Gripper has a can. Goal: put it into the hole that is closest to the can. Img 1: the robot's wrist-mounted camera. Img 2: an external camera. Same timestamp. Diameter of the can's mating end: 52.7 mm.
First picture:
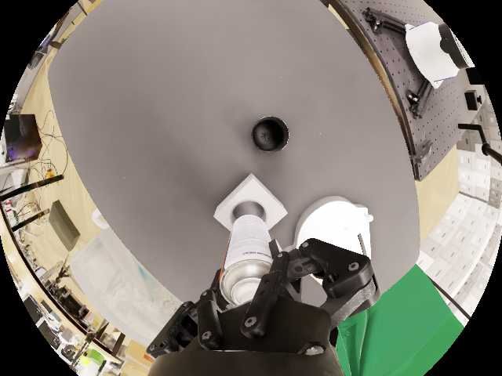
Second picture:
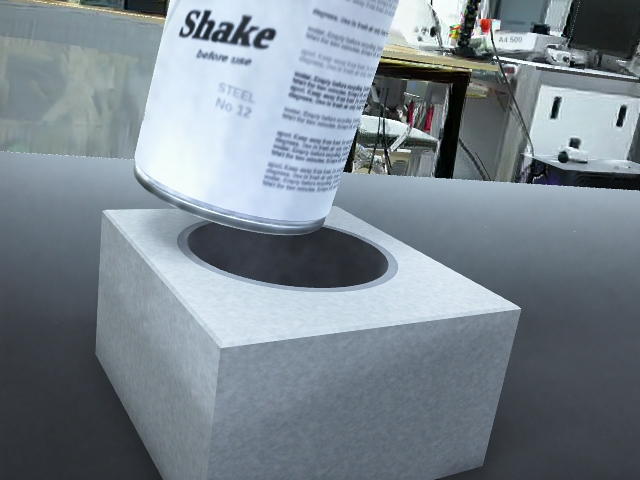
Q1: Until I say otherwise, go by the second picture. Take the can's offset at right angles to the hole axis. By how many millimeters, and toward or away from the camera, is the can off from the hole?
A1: 4.9 mm away from the camera.
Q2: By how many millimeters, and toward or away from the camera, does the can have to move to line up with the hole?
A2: 4.9 mm toward the camera.
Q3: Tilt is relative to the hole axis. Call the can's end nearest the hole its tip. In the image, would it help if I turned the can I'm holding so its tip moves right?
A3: Yes
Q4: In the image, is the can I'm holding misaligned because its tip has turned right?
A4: No
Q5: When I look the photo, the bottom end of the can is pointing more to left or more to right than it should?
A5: left
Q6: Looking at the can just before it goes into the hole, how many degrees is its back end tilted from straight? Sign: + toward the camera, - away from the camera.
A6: +2°
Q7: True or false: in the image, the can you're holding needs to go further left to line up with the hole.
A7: False
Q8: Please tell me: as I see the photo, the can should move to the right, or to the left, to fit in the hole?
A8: To the right
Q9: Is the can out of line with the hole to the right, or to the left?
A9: left
